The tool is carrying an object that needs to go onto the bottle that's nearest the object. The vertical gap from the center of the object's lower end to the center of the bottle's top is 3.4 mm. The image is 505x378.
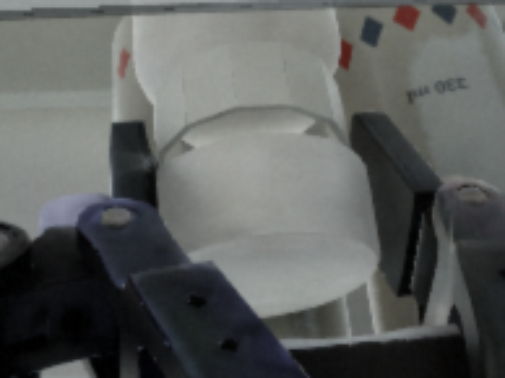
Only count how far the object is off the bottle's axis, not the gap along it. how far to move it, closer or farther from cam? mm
closer, 3.9 mm
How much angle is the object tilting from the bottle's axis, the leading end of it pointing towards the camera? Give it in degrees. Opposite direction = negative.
4
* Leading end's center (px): (254, 192)
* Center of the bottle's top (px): (253, 166)
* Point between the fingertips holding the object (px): (244, 160)
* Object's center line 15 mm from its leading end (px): (262, 262)
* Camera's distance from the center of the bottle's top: 16.3 cm
